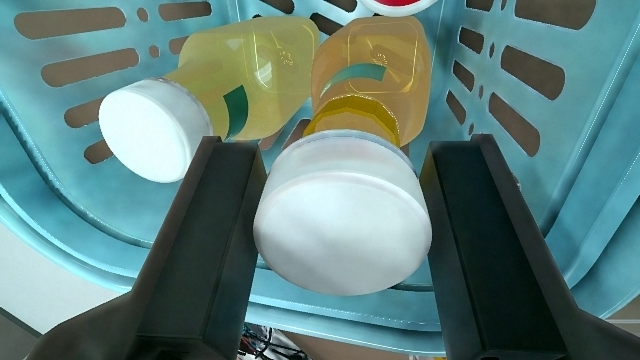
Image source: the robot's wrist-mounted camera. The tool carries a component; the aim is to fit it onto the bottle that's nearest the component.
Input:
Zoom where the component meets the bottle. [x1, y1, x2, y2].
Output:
[220, 70, 470, 320]
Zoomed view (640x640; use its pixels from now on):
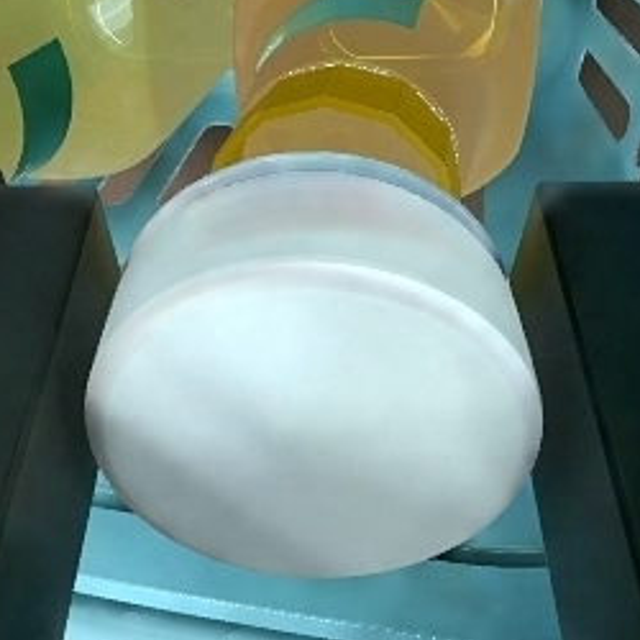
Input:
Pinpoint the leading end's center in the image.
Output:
(310, 323)
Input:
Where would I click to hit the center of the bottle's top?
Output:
(326, 220)
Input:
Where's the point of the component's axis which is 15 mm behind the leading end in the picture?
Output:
(308, 435)
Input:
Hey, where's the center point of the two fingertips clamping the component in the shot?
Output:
(312, 224)
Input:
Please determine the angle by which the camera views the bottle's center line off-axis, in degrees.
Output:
29 degrees
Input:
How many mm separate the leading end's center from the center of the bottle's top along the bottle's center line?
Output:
25 mm
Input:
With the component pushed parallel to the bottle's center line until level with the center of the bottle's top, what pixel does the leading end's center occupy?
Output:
(345, 211)
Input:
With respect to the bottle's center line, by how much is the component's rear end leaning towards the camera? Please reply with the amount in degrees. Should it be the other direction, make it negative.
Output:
-1
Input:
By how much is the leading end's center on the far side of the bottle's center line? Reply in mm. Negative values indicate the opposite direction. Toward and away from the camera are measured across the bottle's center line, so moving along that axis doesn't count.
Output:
-2
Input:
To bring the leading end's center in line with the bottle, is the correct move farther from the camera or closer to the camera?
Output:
Farther
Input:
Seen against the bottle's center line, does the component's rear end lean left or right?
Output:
Right
